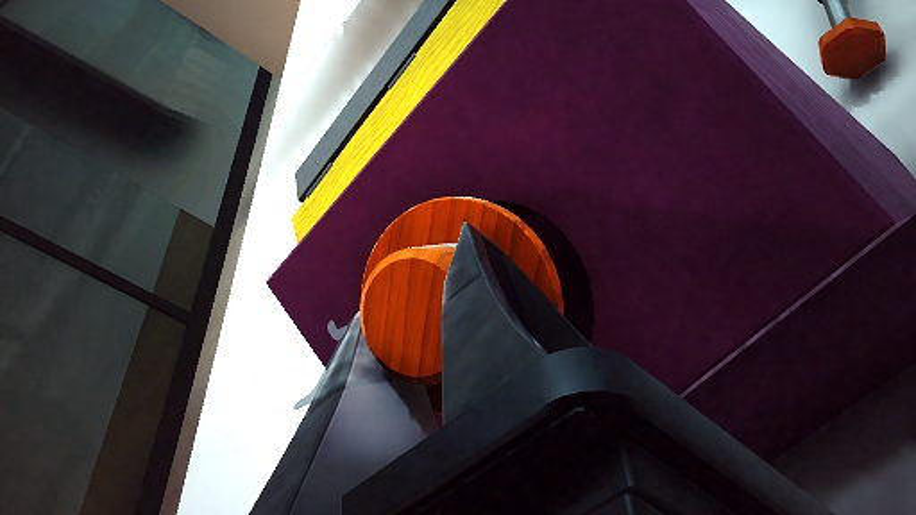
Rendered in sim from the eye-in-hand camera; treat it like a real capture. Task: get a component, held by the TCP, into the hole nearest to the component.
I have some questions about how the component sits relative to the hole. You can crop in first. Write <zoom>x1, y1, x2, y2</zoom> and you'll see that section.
<zoom>250, 85, 680, 515</zoom>
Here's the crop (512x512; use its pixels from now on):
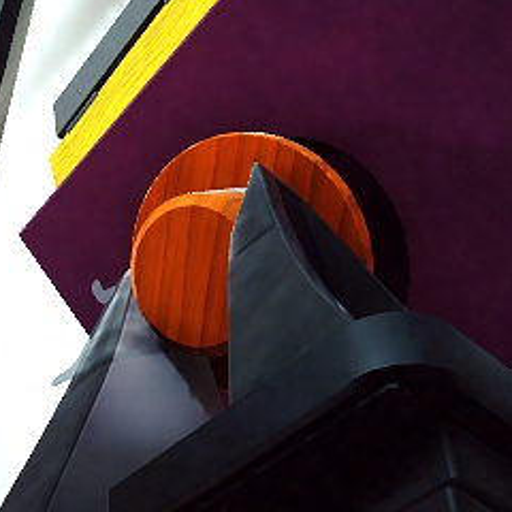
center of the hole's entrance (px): [291, 262]
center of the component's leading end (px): [252, 262]
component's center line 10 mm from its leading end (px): [217, 271]
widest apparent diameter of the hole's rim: 253 px
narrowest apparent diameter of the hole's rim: 219 px
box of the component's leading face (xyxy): [142, 132, 374, 391]
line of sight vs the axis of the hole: 29.9°
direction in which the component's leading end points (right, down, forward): [0.46, -0.06, 0.89]
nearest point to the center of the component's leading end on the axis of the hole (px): [256, 272]
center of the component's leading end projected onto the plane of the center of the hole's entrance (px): [287, 253]

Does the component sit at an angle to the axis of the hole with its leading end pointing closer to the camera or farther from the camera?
farther

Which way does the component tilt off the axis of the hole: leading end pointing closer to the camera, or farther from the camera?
farther

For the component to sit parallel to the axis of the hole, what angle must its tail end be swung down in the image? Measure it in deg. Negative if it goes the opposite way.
0.8
